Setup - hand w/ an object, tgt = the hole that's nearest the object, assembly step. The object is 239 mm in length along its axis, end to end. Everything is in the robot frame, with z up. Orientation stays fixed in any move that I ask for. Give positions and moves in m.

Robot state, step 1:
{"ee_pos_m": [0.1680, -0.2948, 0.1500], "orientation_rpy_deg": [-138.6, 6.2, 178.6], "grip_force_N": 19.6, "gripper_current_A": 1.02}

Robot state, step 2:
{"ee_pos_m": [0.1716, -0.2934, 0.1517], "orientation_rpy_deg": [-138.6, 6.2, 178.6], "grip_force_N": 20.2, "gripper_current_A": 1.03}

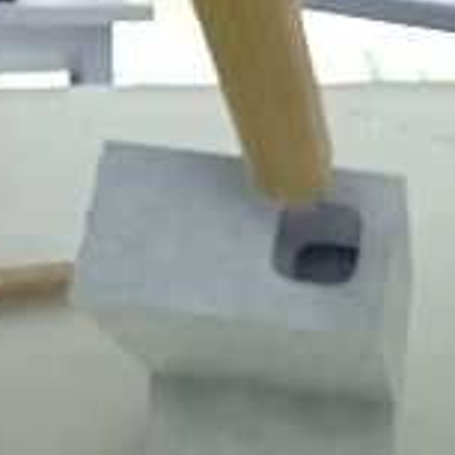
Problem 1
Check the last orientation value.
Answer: [-138.6, 6.2, 178.6]
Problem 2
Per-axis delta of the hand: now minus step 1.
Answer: [0.0036, 0.0014, 0.0017]
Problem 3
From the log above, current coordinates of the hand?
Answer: [0.1716, -0.2934, 0.1517]
